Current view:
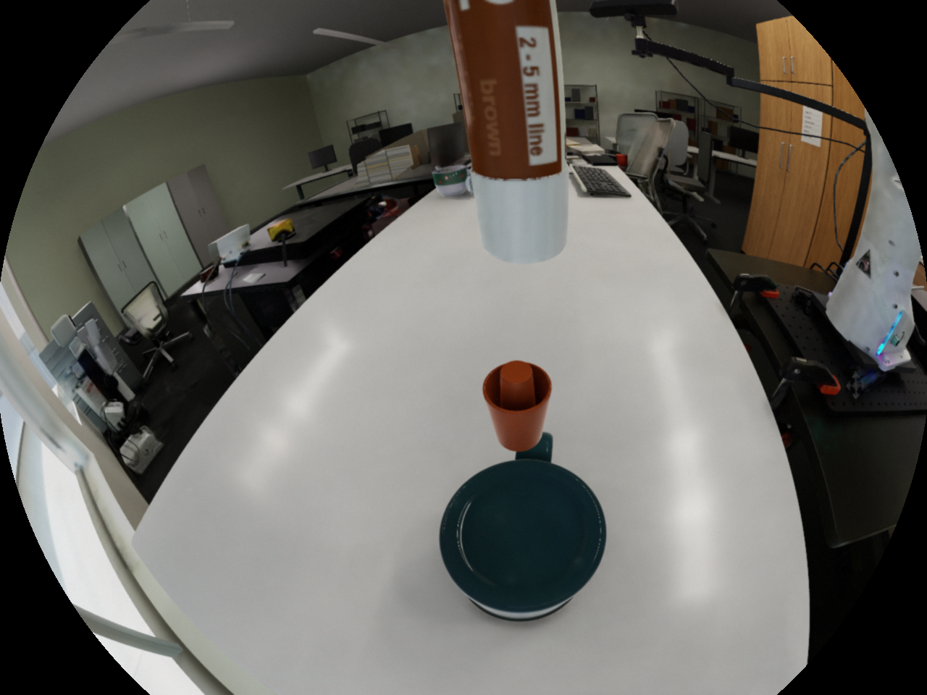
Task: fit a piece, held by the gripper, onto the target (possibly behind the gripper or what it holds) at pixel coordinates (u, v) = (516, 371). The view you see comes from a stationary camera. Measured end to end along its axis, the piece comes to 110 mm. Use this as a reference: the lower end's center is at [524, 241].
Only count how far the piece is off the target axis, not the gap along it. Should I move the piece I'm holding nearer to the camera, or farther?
I should move it nearer.
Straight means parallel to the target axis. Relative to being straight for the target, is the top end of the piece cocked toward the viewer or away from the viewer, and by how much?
Toward the viewer, 8°
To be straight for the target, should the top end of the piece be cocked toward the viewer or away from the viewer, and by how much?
Away from the viewer, 8°
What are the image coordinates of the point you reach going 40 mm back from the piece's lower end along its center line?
[506, 38]
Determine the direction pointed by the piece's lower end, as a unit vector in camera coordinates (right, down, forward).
[0.14, 0.66, 0.74]
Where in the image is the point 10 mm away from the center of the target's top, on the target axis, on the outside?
[514, 341]
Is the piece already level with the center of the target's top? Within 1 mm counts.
no
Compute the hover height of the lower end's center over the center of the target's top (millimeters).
33.3 mm
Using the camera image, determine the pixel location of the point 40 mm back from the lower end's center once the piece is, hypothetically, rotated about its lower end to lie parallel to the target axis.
[501, 43]
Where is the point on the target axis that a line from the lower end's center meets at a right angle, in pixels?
[507, 250]
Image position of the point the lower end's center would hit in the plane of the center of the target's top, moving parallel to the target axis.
[529, 359]
